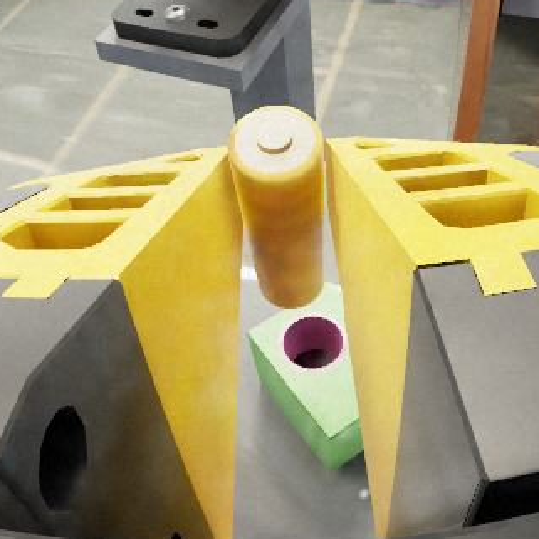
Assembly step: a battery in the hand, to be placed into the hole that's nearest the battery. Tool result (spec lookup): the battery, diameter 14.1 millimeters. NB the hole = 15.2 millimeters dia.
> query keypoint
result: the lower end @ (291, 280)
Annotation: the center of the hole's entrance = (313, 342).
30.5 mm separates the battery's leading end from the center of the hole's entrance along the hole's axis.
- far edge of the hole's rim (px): (310, 316)
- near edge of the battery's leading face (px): (294, 310)
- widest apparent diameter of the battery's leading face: 66 px
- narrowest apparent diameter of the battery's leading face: 59 px
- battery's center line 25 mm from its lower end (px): (284, 222)
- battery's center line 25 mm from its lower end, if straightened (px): (283, 207)
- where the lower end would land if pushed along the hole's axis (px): (298, 342)
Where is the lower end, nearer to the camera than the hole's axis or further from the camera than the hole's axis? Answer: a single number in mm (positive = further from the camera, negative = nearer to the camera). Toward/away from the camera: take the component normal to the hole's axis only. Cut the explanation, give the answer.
0.3
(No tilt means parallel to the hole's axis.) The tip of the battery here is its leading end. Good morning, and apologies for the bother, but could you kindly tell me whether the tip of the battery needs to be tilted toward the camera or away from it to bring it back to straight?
Toward
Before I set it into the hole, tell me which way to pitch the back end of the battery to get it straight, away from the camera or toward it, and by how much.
Away from the camera by 7°
